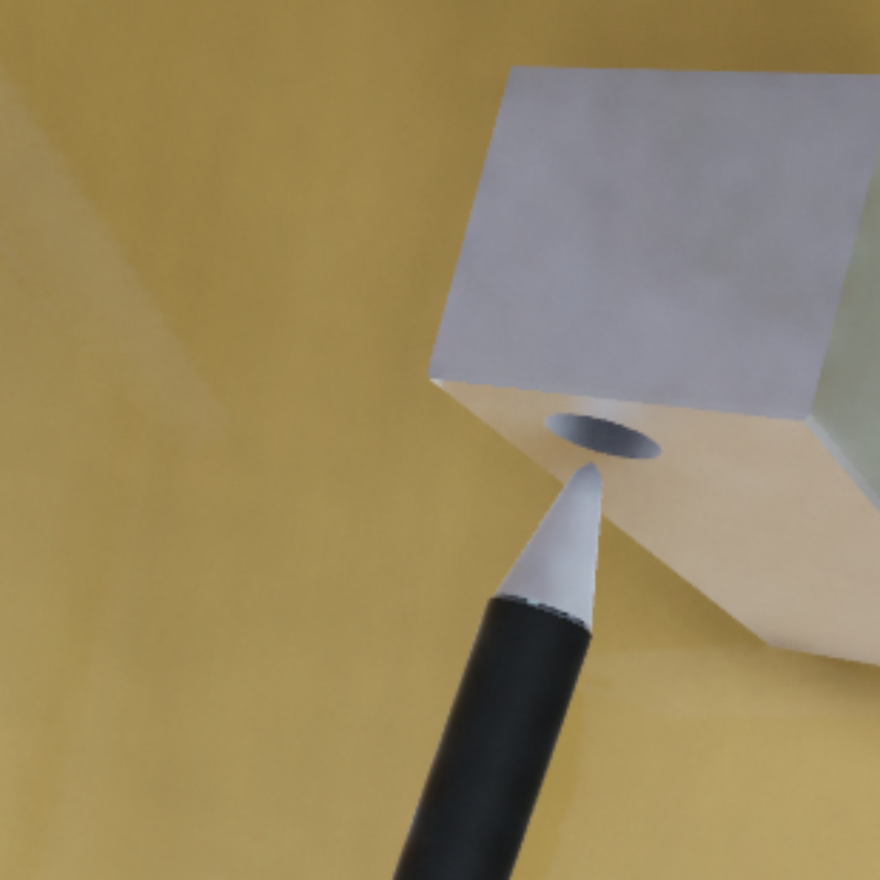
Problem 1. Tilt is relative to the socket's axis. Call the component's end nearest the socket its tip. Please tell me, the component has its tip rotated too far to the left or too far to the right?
Too far to the right.
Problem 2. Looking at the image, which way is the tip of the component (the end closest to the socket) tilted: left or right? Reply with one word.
right
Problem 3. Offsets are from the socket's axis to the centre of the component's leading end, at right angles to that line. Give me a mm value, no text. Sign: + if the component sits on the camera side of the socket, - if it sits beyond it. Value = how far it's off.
-3.2
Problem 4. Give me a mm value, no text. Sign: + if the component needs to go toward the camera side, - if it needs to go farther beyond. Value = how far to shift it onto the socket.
3.2
